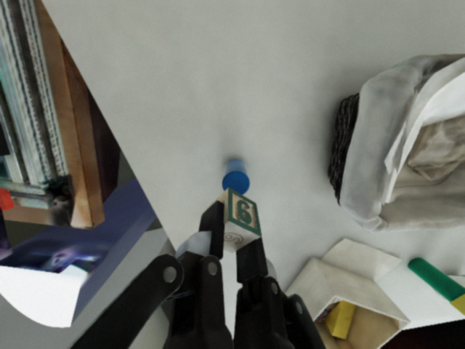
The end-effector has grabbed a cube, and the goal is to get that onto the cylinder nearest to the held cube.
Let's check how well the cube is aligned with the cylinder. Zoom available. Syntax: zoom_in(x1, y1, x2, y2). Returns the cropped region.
zoom_in(170, 150, 280, 260)
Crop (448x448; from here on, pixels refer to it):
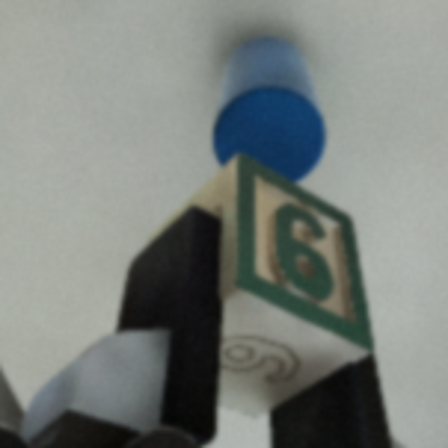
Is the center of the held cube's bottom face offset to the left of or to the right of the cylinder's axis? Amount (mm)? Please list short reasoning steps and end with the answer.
Leading end at (249, 225), cylinder at (269, 141)
Gap along the axis ≈ 34.0 mm
Pushed straight on, it lands at (251, 160)
Its miss has a component of 18.1 px left
Scale that way ≈ 3.89 px/mm
Offset = 18.1 / 3.89 = 4.7 mm
Final answer: left, 4.7 mm
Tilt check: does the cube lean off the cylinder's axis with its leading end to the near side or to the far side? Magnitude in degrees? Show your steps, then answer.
Leading end at (249, 225)
30 mm back along its center line: (250, 361)
If it were straight, that would be at (247, 316)
The difference has a component of 51.4 px to the far side
At about 5.05 px/mm, that's 51.4 / 5.05 = 10.2 mm
Its back end leans asin(10.2 / 30) = 20° that way, so its leading end points to the near side
Final answer: near side, 20 degrees
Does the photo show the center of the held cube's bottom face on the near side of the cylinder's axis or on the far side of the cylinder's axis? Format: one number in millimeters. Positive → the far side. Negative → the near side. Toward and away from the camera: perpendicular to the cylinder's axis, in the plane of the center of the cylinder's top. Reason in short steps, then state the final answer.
Leading end at (249, 225), cylinder at (269, 141)
Gap along the axis ≈ 34.0 mm
Pushed straight on, it lands at (251, 160)
Its miss has a component of 19.1 px to the far side
Scale that way ≈ 3.59 px/mm
Offset = 19.1 / 3.59 = 5.3 mm
Final answer: 5.3
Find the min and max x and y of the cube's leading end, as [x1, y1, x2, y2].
[148, 149, 352, 286]
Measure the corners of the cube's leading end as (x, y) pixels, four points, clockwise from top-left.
(148, 232), (238, 149), (352, 216), (258, 286)
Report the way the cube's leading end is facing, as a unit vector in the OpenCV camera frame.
[-0.01, -0.61, 0.79]
